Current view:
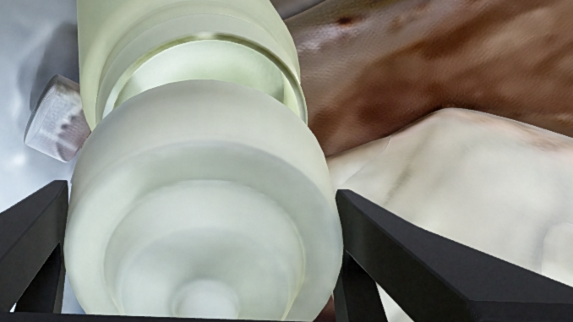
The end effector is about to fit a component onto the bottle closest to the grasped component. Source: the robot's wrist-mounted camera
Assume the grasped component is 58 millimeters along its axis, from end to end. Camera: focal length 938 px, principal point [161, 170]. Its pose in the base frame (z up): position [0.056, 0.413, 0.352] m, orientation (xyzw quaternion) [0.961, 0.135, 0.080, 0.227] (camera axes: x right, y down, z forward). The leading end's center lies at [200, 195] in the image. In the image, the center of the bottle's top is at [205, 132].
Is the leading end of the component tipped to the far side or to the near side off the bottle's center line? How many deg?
near side, 1°
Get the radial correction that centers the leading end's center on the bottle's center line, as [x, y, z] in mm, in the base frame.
[4.3, 2.6, 0.0]
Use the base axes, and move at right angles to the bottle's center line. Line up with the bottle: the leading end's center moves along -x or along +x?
+x
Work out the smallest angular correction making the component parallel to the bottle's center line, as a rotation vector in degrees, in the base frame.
[-5, 5, 0]
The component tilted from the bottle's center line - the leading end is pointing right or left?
right
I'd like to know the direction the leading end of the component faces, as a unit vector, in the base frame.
[0.08, 0.08, -0.99]
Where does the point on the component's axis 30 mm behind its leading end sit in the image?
[204, 282]
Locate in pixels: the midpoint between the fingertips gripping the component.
[200, 211]
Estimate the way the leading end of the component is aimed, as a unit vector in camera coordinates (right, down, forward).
[0.01, -0.51, 0.86]
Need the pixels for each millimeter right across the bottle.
4.2
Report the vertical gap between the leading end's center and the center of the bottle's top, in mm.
28.6 mm
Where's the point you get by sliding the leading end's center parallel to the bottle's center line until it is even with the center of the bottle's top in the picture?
[184, 137]
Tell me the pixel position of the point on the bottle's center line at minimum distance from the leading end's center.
[223, 189]
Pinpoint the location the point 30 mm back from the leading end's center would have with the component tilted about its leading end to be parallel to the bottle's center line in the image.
[221, 275]
